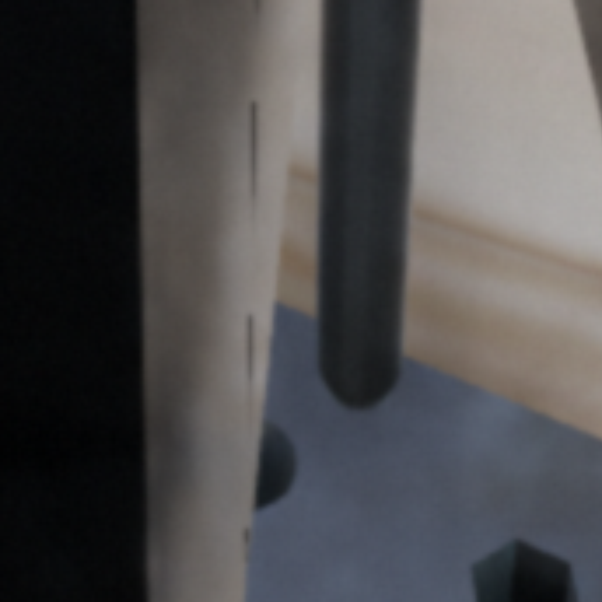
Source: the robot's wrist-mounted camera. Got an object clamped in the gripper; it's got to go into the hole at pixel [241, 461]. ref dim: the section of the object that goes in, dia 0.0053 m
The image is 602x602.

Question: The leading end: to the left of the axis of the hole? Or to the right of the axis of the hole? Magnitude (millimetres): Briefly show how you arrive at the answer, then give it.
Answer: Leading end at x=358, y=391, hole at x=241, y=461
Gap along the axis ≈ 6.9 mm
Pushed straight in, it lands at x=354, y=473
Its miss has a component of 113.1 px to the right
Scale that way ≈ 17.0 px/mm
Offset = 113.1 / 17.0 = 6.7 mm
Answer: Right, 6.7 mm
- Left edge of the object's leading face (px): x=320, y=389
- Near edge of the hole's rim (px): x=238, y=511
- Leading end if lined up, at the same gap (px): x=243, y=379
